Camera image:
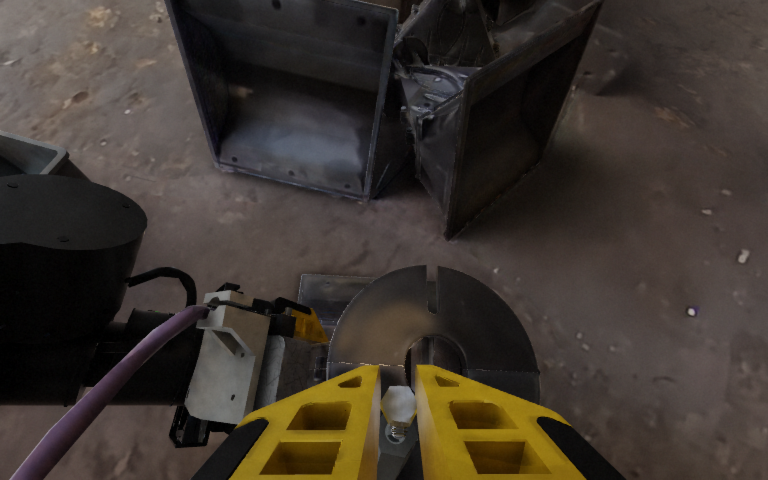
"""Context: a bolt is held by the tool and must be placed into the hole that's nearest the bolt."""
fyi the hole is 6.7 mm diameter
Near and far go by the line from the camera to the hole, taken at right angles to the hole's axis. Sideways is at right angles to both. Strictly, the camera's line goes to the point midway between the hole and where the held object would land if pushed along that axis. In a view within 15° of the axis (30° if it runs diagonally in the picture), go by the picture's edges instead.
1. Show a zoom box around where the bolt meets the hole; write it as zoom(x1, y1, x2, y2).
zoom(360, 380, 460, 480)
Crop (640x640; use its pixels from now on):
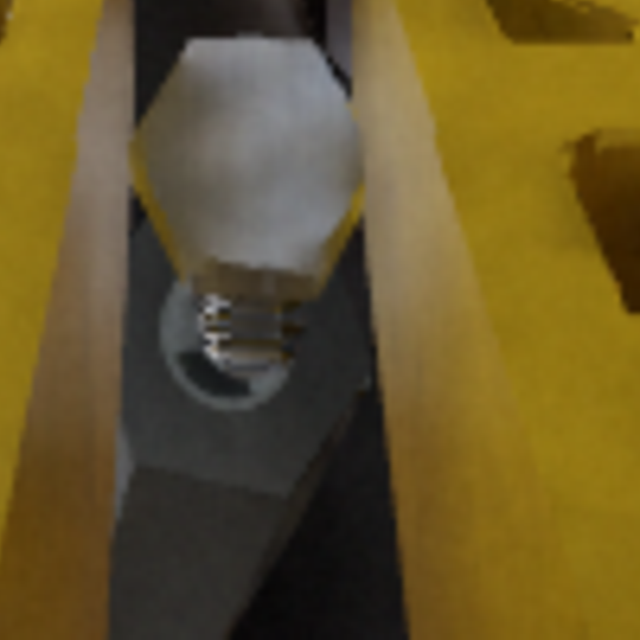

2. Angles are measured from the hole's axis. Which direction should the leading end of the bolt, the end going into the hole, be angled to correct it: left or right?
left

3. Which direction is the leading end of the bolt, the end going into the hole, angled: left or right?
right

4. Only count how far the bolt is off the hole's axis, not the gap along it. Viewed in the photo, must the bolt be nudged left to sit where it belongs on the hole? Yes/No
Yes

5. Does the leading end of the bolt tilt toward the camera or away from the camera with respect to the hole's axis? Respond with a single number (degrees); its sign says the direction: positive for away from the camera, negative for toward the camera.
3

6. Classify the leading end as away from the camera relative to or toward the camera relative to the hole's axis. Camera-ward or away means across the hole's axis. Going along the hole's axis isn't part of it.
toward

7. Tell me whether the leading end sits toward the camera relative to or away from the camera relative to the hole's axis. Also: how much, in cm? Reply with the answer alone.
0.17 cm toward
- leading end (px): [249, 320]
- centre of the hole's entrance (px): [228, 331]
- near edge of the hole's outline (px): [206, 393]
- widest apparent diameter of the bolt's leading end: 125 px
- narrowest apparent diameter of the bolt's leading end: 110 px
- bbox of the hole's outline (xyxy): [169, 266, 287, 399]
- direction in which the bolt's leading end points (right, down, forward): [0.03, 0.74, 0.67]
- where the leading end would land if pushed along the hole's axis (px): [232, 370]
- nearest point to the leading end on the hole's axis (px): [246, 280]
